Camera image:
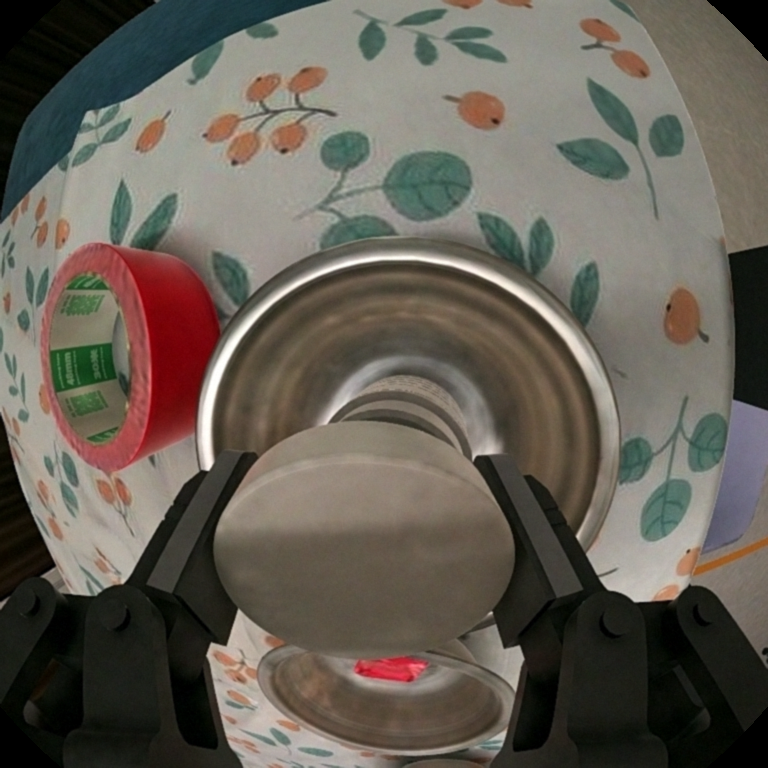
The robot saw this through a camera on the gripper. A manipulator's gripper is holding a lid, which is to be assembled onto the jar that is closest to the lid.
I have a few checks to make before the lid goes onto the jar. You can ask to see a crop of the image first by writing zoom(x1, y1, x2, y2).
zoom(190, 330, 600, 740)
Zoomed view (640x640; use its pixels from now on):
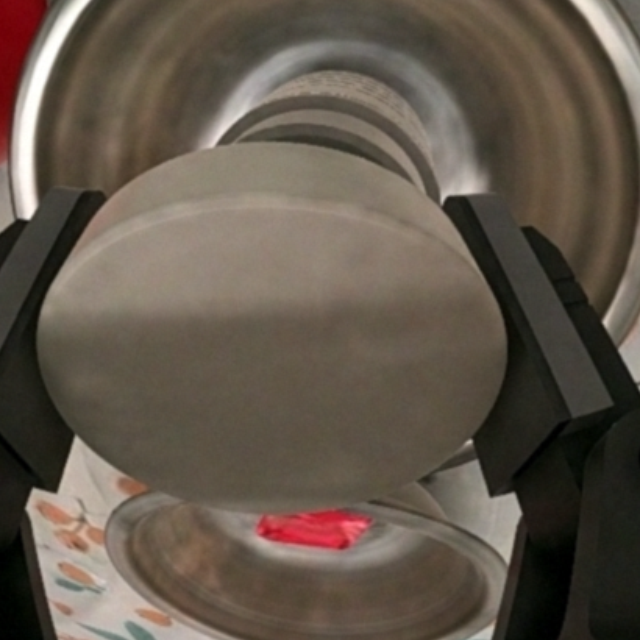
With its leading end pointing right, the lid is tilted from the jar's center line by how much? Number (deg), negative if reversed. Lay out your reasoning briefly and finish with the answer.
Leading end at [272, 332]
10 mm back along its center line: [271, 391]
If it were straight, that would be at [252, 383]
The difference has a component of 20.5 px right
At about 9.35 px/mm, that's 20.5 / 9.35 = 2.2 mm
Its rear end leans asin(2.2 / 10) = 13° that way, so its leading end points left
Answer: -13
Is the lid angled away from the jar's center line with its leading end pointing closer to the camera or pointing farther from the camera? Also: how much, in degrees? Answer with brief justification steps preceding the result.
Leading end at [272, 332]
10 mm back along its center line: [271, 391]
If it were straight, that would be at [252, 383]
The difference has a component of 2.9 px farther from the camera
At about 6.47 px/mm, that's 2.9 / 6.47 = 0.4 mm
Its rear end leans asin(0.4 / 10) = 2° that way, so its leading end points closer to the camera
Answer: closer, 2°
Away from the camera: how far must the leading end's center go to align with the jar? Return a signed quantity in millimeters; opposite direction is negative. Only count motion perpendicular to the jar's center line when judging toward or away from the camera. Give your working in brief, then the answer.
Leading end at [272, 332], jar at [306, 243]
Gap along the axis ≈ 29.4 mm
Pushed straight on, it lands at [309, 234]
Its miss has a component of 9.7 px closer to the camera
Scale that way ≈ 5.15 px/mm
Offset = 9.7 / 5.15 = 1.9 mm
Answer: 1.9
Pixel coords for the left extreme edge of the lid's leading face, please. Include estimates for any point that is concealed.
[70, 276]
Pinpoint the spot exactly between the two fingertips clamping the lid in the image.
[273, 256]
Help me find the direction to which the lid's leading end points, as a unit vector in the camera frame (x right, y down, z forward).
[-0.03, -0.27, 0.96]
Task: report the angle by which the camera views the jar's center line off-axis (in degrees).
28°
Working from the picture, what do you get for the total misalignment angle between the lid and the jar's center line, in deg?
13°
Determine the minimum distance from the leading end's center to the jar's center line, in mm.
1.9 mm
